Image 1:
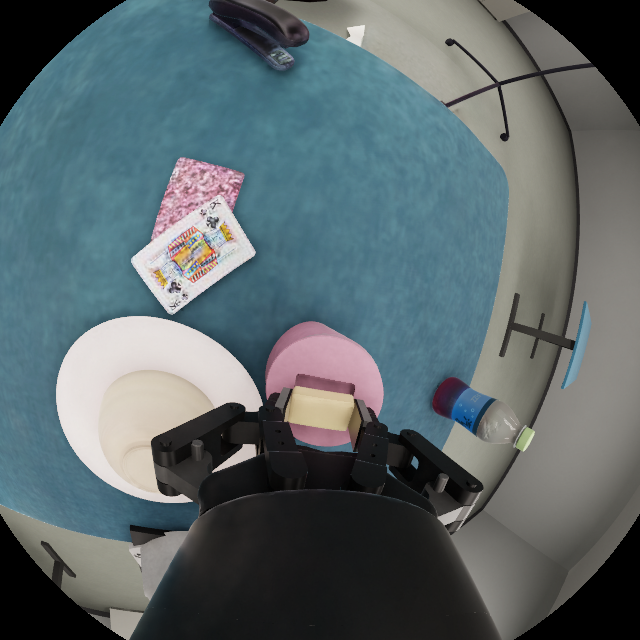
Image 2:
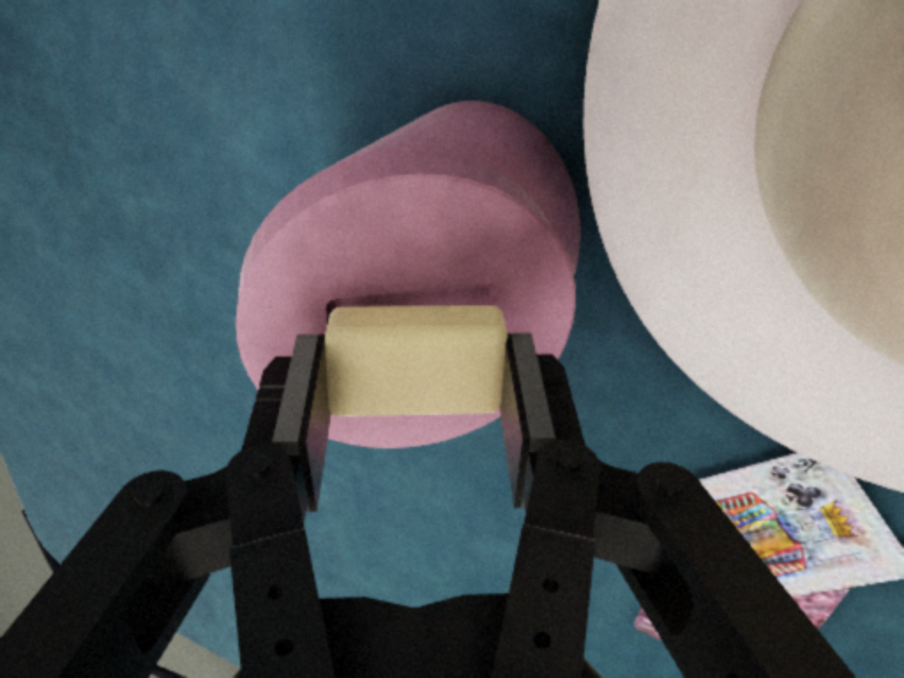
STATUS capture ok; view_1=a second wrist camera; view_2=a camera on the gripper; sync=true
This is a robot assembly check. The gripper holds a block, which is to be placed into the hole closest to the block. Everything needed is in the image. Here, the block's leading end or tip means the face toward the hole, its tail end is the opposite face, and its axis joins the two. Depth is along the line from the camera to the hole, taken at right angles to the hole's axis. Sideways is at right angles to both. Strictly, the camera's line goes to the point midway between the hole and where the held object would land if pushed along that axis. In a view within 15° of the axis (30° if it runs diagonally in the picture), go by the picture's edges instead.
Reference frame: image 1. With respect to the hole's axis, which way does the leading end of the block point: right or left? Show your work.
Leading end at (321, 403)
10 mm back along its center line: (320, 410)
If it were straight, that would be at (318, 408)
The difference has a component of 2.4 px right
At about 1.45 px/mm, that's 2.4 / 1.45 = 1.7 mm
Its tail end leans asin(1.7 / 10) = 10° that way, so its leading end points left
Answer: left
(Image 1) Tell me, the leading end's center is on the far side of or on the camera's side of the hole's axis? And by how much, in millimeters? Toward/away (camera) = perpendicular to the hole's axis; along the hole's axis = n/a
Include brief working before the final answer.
Image 1: leading end at (321, 403), hole at (322, 395)
Image 2: leading end at (415, 345), hole at (413, 332)
Let g be the gap along the axis, d the offset away from image 1's camera, and s the offset to the right in image 1
s ≈ 1.1 mm
In image 1 it looks 5.8 mm out along the axis: 0.36 g + 0.93 d - 0.01 s = 5.8
In image 2 it looks 3.4 mm out along the axis: 0.63 g - 0.73 d - 0.26 s = 3.4
Solving: g = 9.0 mm, d = 2.8 mm
Answer: far side, 2.8 mm
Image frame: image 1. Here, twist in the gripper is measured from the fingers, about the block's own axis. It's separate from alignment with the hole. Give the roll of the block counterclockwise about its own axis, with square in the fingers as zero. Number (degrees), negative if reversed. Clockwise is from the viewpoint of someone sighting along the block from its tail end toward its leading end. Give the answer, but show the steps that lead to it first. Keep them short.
Across its leading end, its midline runs from (291, 398) to (349, 407)
Square in the fingers, that would run from (292, 398) to (349, 407)
So it's rolled about 0°
Answer: 0
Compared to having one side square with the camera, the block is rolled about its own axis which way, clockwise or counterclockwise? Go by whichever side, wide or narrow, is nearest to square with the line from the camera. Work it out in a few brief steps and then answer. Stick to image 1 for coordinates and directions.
Across its leading end, its midline runs from (291, 398) to (349, 407)
Square to the camera, that would run from (291, 400) to (350, 404)
So it's rolled about 6° clockwise
Answer: clockwise
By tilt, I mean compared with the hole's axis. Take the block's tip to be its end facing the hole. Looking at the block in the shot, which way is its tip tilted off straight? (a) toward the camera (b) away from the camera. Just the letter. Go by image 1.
a
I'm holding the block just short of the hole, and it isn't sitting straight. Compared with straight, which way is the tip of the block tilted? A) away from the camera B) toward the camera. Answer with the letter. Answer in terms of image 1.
B
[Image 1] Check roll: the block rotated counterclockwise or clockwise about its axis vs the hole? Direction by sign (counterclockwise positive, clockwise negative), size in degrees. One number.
-1
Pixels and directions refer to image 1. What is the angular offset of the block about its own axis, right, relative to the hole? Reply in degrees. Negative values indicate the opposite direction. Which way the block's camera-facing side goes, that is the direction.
1
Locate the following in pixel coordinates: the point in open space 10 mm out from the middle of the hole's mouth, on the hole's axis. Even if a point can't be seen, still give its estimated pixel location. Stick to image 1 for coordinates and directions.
(320, 399)
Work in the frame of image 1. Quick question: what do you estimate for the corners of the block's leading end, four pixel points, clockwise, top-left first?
(293, 384), (353, 393), (346, 420), (290, 411)
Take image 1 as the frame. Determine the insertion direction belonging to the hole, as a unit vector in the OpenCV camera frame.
[0.15, -0.05, 0.99]
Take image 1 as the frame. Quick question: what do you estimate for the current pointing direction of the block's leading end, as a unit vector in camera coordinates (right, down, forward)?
[0.04, -0.25, 0.97]
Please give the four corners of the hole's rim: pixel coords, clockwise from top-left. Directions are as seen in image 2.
(321, 300), (498, 282), (493, 361), (332, 379)
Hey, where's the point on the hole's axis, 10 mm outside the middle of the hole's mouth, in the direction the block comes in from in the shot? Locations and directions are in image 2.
(418, 356)
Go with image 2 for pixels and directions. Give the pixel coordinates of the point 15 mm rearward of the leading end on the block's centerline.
(415, 376)
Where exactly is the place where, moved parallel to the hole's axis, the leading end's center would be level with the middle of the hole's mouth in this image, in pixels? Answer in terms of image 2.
(410, 324)
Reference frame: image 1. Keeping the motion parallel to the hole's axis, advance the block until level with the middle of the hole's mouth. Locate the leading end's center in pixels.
(322, 398)
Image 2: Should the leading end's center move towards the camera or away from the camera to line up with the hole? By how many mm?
away, 3.0 mm
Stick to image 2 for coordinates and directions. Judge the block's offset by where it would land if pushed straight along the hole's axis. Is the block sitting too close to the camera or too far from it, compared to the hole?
Too close
